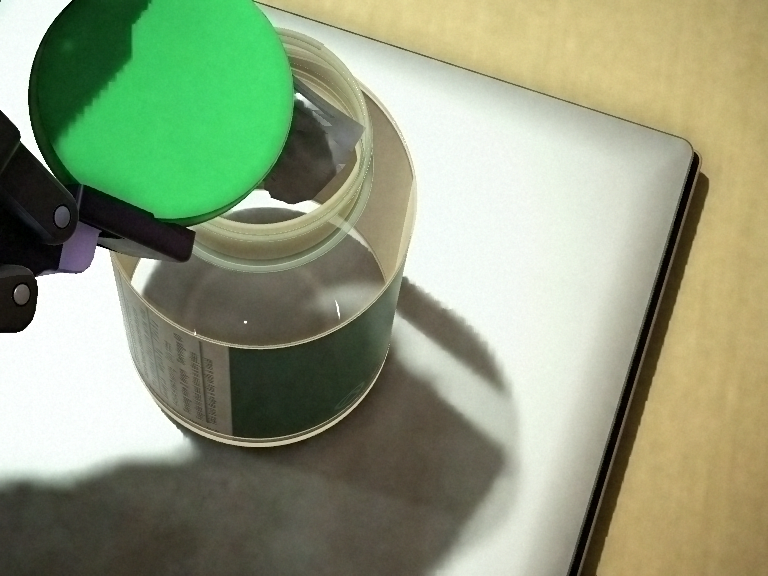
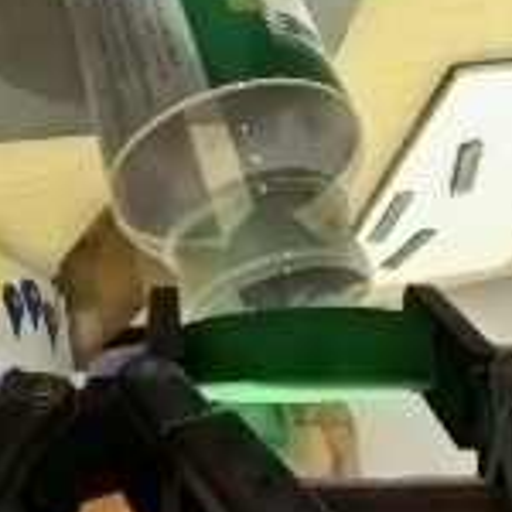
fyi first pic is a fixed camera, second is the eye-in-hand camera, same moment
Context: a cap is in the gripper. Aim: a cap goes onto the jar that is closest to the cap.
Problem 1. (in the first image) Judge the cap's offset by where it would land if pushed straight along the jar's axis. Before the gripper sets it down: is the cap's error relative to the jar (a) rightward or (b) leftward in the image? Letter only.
b
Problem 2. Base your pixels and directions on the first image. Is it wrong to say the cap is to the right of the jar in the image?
Yes
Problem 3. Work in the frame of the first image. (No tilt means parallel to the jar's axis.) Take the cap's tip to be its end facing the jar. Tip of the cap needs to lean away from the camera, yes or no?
No
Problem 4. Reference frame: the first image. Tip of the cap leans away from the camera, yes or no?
Yes
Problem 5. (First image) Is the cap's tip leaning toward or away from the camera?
It's leaning away from the camera.
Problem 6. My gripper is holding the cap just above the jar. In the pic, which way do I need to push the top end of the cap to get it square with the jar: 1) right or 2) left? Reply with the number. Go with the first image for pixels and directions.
2
